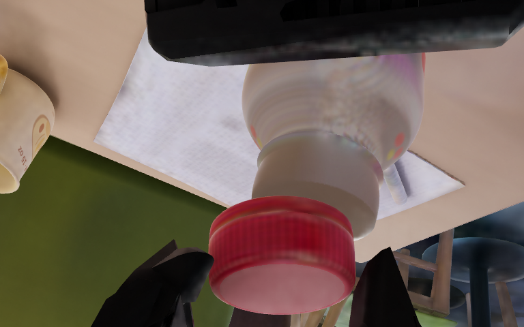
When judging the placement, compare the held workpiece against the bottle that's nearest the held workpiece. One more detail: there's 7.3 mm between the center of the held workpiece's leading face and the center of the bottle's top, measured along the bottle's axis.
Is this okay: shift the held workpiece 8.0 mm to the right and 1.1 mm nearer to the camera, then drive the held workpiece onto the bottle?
No. Swing the held workpiece's tail end 11 degrees to the left and 4 degrees further from the camera, pivoting on its leading end. Then make that move, and guide it straight on.
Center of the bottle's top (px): (311, 215)
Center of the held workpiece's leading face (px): (280, 234)
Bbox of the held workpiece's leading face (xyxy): [210, 194, 351, 265]
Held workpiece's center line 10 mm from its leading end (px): (281, 265)
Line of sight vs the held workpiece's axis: 61 degrees
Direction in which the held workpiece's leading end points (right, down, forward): [0.01, -0.79, 0.61]
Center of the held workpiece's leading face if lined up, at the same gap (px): (308, 237)
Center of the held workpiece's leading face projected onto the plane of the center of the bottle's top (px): (285, 212)
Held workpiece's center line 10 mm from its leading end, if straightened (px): (274, 265)
